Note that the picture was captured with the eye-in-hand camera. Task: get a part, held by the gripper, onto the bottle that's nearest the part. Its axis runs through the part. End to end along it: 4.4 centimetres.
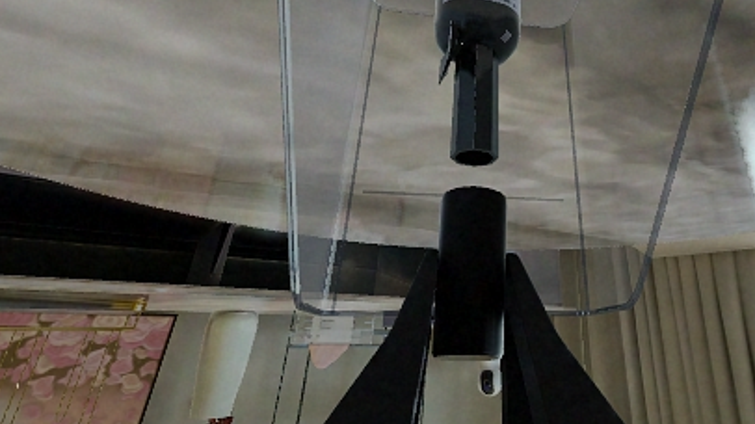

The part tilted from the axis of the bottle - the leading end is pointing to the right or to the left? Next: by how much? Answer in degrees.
Right, 1 deg

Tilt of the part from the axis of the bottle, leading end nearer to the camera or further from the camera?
Further

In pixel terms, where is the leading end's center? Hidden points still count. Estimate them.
x=474, y=199

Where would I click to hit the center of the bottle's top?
x=474, y=158

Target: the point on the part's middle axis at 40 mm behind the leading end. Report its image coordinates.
x=467, y=341

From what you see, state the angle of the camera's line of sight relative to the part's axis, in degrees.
67 deg

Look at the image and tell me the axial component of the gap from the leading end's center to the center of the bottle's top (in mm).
14 mm

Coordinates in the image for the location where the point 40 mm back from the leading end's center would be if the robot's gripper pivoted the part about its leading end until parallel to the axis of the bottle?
x=470, y=342

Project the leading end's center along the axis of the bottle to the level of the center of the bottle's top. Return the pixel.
x=475, y=157
